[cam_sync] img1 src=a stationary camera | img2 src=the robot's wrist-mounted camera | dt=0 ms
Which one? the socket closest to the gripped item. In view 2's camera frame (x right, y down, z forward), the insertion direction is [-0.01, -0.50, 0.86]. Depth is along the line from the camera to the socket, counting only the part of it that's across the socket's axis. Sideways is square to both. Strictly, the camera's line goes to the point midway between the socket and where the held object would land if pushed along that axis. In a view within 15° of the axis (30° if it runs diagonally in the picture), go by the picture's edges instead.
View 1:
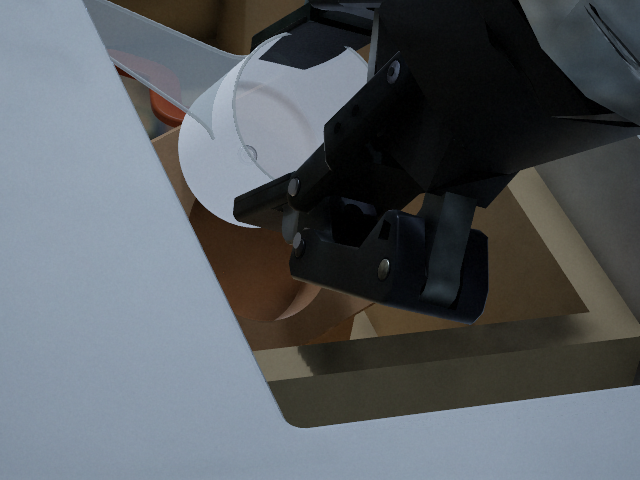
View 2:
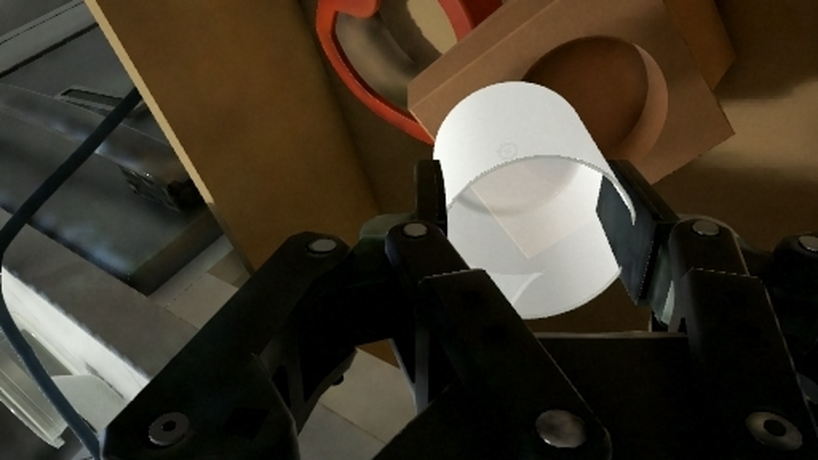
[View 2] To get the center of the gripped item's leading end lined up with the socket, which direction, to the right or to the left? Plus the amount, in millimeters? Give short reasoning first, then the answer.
Leading end at (507, 150), socket at (587, 116)
Gap along the axis ≈ 3.9 mm
Pushed straight in, it lands at (505, 145)
Its miss has a component of 85.3 px to the left
Scale that way ≈ 3.43 px/mm
Offset = 85.3 / 3.43 = 24.9 mm
Answer: 24.9 mm right
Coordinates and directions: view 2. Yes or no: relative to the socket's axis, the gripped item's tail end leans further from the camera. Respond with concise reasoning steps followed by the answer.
Leading end at (507, 150)
30 mm back along its center line: (522, 202)
If it were straight, that would be at (524, 195)
The difference has a component of 6.2 px further from the camera
At about 3.38 px/mm, that's 6.2 / 3.38 = 1.8 mm
Its tail end leans asin(1.8 / 30) = 3° that way, so its leading end points nearer to the camera
Answer: Yes
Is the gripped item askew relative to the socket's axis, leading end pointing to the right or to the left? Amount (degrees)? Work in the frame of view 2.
3 degrees right
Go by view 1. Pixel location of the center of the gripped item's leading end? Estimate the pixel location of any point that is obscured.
(246, 155)
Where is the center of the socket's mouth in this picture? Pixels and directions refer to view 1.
(260, 241)
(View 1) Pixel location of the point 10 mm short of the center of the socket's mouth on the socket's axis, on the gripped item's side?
(275, 235)
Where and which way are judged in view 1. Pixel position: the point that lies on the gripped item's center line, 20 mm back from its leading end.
(272, 138)
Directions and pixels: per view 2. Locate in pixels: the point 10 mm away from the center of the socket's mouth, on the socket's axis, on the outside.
(596, 128)
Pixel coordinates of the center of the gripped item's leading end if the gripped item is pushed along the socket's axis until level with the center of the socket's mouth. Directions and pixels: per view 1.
(240, 158)
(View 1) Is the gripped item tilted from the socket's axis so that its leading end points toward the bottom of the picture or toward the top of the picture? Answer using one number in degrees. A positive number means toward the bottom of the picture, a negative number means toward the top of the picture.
3
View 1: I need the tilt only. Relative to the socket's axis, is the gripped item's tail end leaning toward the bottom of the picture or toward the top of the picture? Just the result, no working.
Up
